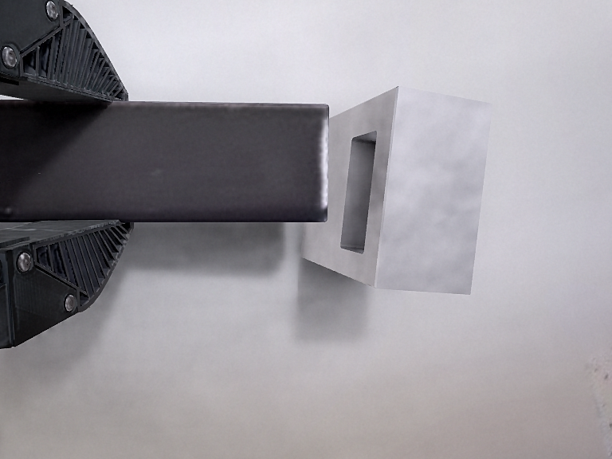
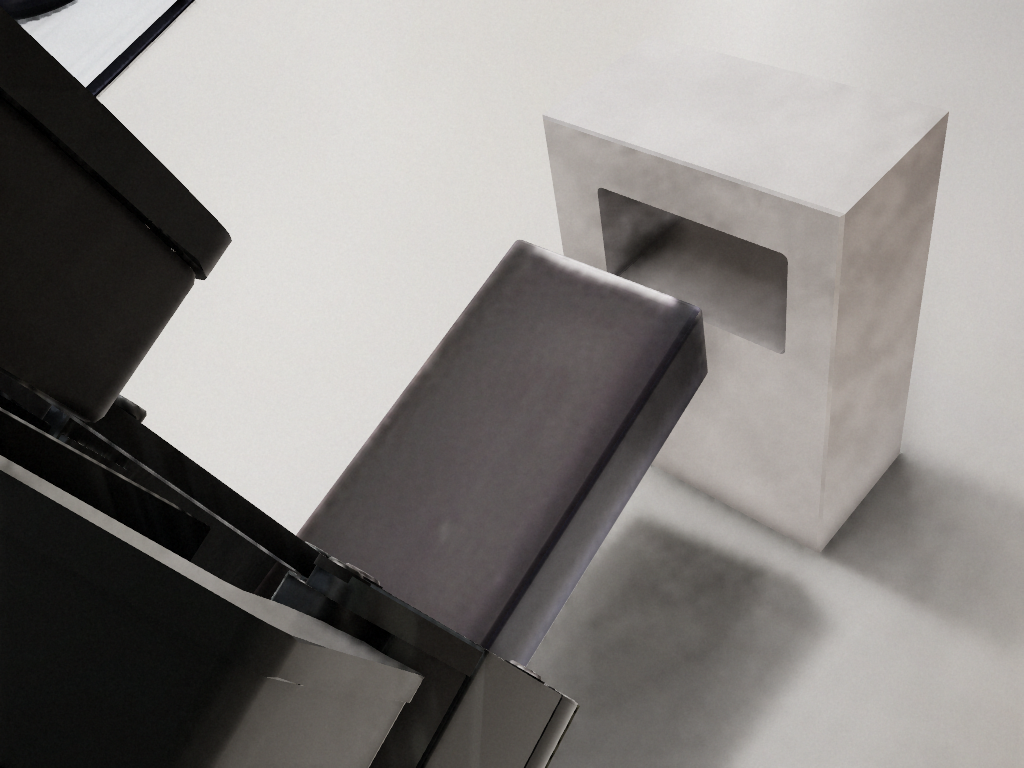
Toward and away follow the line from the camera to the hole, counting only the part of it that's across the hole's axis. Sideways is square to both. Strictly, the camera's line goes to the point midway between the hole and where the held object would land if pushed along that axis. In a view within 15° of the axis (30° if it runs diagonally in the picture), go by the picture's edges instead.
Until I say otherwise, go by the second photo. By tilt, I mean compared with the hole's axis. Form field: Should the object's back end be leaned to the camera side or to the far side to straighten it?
The back end should be leaned 6° to the camera side.
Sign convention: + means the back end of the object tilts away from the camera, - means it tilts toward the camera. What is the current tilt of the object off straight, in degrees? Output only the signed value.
+6
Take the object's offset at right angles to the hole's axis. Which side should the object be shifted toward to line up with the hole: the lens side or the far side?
the lens side
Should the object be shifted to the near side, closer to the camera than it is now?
Yes
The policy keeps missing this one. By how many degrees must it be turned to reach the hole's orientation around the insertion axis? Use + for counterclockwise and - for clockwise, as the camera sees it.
6°
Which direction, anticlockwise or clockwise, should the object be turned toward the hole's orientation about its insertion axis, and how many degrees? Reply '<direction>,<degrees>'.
anticlockwise,6
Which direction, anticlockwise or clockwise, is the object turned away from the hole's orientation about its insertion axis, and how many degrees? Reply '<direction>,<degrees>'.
clockwise,6
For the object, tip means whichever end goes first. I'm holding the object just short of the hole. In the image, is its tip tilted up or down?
Up
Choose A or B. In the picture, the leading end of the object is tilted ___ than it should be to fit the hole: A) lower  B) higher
B
